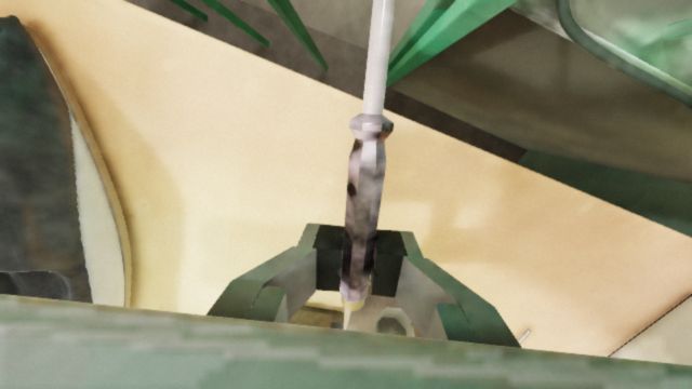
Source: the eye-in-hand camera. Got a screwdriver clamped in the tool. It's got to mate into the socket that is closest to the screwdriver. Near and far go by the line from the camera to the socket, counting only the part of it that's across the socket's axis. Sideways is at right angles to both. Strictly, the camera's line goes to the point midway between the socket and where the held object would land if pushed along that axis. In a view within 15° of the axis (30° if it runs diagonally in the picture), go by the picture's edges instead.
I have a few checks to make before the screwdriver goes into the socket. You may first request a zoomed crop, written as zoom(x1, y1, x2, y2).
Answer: zoom(310, 210, 480, 380)
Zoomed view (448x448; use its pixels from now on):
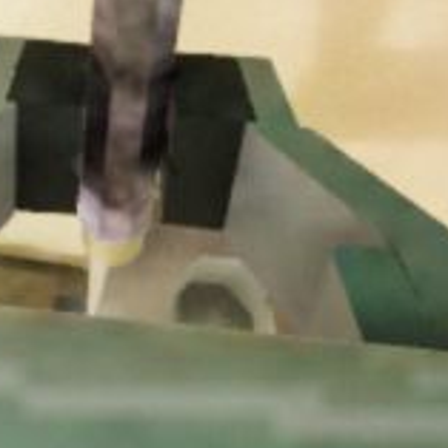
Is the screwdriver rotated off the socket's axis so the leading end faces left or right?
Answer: right
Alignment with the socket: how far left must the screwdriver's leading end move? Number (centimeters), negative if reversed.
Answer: -1.92
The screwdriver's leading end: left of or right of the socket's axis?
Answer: left
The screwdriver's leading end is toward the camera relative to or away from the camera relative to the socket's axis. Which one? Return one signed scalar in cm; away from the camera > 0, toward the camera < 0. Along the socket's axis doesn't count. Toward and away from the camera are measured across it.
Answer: 0.17
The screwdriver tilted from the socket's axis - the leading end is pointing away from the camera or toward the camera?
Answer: toward
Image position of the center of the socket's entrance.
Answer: x=223, y=309
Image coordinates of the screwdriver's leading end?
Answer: x=111, y=240
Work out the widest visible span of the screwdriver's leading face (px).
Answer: 62 px
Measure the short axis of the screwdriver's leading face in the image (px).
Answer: 53 px
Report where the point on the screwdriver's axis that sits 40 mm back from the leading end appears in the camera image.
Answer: x=133, y=29
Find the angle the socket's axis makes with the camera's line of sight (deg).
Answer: 18.1°
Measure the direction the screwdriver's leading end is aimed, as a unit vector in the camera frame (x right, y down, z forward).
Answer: [-0.06, 0.91, 0.41]
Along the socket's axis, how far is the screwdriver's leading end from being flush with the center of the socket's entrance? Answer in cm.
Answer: 0.21 cm
